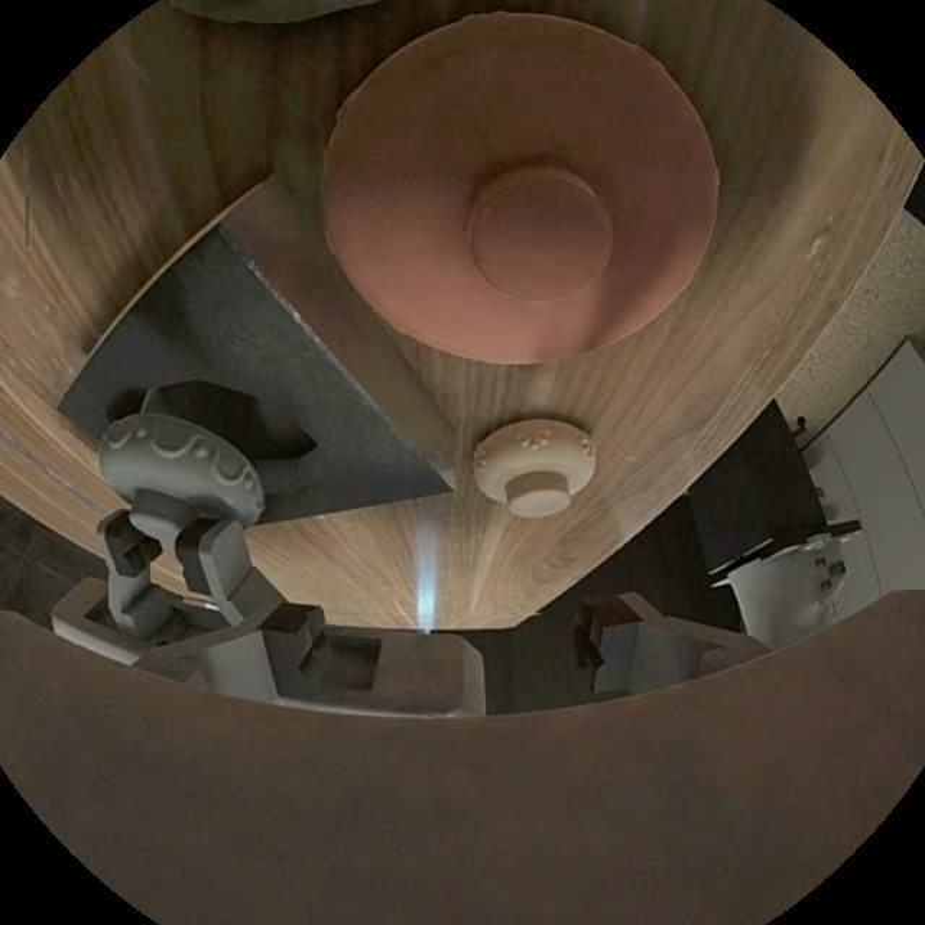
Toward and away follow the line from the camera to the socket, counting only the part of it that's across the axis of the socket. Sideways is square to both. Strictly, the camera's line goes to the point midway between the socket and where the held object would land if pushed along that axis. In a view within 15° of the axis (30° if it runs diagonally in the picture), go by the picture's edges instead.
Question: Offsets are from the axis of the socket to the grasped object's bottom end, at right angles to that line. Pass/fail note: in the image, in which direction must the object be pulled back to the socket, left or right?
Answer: Right
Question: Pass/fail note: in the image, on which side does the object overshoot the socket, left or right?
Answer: Left
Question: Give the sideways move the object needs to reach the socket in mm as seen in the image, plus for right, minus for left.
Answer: +12.2 mm
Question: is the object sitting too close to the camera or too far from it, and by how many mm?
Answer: too far from the camera, 11.8 mm
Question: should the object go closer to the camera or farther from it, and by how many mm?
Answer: closer to the camera, 11.8 mm
